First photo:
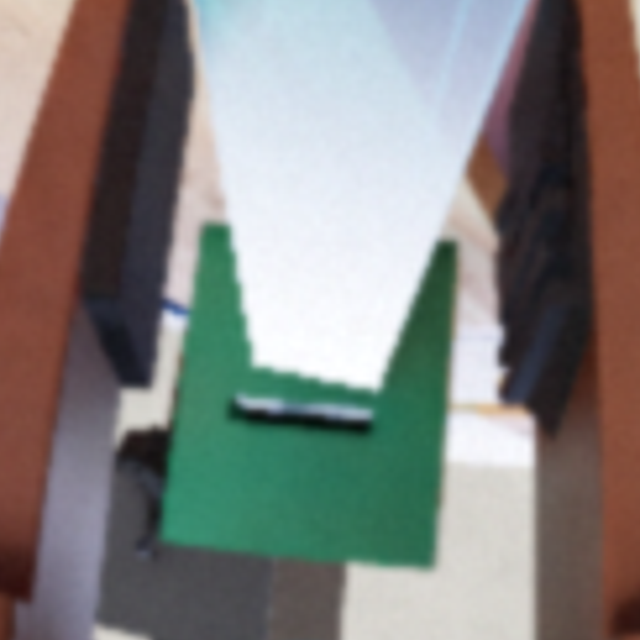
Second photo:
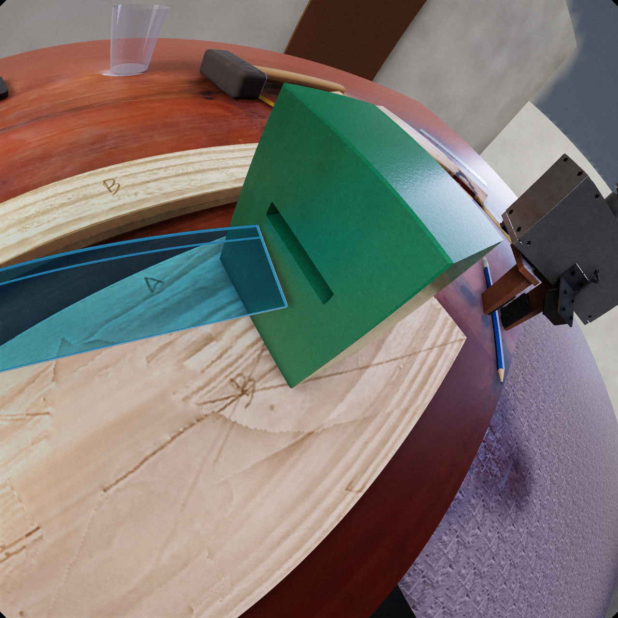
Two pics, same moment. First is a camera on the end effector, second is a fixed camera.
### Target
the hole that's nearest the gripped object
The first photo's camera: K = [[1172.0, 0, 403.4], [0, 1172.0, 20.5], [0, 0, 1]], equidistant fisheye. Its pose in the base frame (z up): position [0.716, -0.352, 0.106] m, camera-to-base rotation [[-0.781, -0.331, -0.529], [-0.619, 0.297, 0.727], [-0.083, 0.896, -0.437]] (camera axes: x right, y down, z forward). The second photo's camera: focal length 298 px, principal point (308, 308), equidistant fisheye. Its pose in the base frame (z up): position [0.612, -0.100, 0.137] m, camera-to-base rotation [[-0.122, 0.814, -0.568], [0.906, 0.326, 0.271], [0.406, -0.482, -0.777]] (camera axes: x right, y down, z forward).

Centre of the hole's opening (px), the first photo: (299, 415)
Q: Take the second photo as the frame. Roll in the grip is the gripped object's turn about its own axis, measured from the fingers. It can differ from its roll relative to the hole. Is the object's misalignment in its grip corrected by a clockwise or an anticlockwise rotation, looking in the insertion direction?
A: Anticlockwise
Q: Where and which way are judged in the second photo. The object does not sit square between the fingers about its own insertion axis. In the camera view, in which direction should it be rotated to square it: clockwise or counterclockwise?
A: Counterclockwise
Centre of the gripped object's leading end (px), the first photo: (316, 375)
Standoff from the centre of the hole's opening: 2.8 mm
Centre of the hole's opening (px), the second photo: (296, 250)
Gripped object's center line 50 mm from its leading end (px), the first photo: (319, 337)
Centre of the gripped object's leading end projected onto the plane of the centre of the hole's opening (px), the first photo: (317, 377)
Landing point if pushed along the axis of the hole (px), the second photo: (279, 261)
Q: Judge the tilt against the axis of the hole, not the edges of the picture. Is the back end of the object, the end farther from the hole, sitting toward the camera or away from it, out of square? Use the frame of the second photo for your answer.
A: Away from it
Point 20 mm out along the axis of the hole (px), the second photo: (240, 263)
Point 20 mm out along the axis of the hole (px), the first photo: (287, 405)
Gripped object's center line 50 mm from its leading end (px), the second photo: (122, 288)
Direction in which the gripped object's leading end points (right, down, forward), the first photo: [-0.09, 0.46, 0.88]
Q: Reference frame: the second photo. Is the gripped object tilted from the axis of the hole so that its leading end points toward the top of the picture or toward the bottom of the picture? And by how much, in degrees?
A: Down, 5.9 deg
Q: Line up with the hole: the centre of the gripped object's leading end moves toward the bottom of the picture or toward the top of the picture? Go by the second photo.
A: Up
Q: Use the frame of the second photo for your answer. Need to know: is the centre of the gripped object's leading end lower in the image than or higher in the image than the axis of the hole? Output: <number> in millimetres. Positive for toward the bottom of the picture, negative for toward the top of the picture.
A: 2.3
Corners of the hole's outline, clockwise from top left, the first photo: (229, 396), (372, 409), (370, 434), (226, 420)
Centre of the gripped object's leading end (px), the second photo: (272, 263)
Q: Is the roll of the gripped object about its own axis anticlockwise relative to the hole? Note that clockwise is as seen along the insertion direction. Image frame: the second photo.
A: No
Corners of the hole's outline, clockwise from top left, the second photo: (271, 200), (334, 294), (323, 305), (265, 214)
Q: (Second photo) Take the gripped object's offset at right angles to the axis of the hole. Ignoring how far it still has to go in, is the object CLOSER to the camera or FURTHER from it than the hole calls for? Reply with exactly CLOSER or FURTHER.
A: FURTHER
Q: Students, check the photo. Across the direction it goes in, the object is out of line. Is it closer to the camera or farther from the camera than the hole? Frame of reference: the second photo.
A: Farther
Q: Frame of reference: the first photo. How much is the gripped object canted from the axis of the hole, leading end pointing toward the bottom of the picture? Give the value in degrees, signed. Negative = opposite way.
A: 1.2
